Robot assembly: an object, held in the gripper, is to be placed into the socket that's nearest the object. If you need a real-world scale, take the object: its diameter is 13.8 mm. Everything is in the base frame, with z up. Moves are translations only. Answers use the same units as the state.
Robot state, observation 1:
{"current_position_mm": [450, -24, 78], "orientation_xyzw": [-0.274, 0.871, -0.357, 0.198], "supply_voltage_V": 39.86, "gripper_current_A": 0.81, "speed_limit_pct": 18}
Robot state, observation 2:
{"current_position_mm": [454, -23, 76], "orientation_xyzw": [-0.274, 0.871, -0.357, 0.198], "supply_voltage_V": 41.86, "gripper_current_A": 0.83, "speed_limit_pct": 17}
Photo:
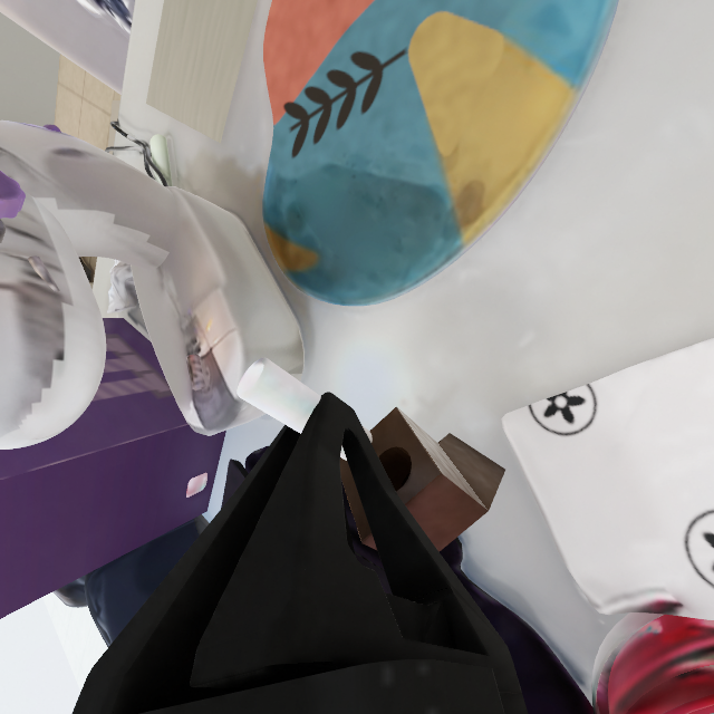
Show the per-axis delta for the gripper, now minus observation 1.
[4, 1, -2]

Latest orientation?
[-0.274, 0.871, -0.357, 0.198]

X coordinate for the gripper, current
454 mm
